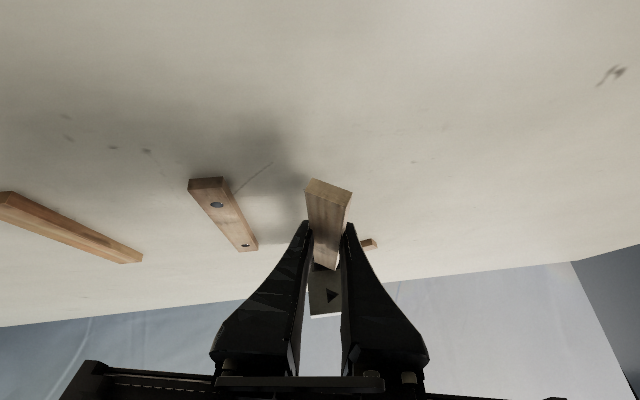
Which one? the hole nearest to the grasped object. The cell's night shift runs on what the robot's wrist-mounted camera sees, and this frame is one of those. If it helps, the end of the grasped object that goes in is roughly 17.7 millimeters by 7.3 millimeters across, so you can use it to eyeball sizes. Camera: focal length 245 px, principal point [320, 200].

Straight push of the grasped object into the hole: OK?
Not yet. Twist the grasped object 31° counterclockwise, as seen from its rear end. Then guide it straight in.
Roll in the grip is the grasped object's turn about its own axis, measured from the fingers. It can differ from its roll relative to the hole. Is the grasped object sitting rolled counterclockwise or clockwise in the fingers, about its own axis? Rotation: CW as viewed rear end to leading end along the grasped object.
Clockwise
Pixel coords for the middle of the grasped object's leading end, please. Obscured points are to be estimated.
[326, 262]
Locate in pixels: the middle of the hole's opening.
[326, 262]
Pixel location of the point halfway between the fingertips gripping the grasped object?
[326, 234]
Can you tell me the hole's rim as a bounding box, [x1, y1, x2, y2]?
[313, 254, 340, 270]
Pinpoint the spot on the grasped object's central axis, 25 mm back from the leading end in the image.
[326, 253]
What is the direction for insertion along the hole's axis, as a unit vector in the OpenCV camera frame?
[0.00, 0.48, 0.88]
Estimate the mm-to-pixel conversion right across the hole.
1.3
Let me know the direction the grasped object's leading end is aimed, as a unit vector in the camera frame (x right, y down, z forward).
[0.01, 0.47, 0.88]
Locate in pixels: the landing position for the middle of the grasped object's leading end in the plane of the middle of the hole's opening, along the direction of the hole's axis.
[326, 262]
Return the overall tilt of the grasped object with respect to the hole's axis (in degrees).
1
